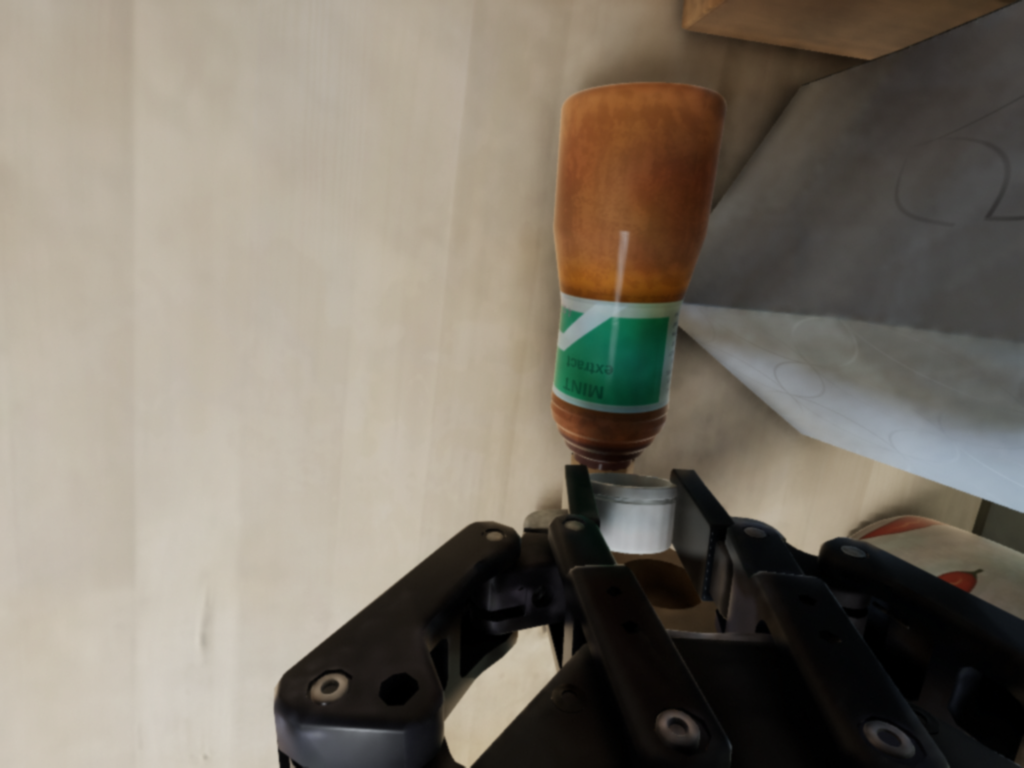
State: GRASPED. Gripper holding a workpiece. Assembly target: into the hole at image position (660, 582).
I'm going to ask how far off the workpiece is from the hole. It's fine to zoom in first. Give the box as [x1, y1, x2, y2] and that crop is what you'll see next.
[450, 408, 810, 768]
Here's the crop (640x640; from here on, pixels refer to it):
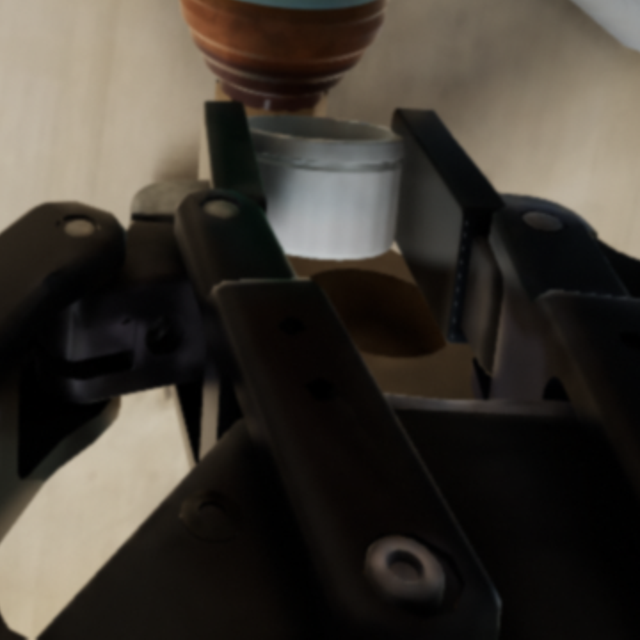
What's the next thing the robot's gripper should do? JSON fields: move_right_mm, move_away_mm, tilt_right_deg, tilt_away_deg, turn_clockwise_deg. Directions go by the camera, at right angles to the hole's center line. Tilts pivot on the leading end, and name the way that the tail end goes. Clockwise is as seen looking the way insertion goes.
{"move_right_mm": 12.4, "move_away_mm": 19.9, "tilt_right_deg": 4, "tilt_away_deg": -13, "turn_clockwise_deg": 0}
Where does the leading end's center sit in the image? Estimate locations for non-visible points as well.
(311, 239)
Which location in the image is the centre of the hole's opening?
(373, 309)
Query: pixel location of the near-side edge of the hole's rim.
(371, 354)
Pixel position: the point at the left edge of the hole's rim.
(295, 293)
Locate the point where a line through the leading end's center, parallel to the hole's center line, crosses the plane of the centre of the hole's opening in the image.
(299, 354)
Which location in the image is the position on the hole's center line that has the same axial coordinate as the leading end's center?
(386, 203)
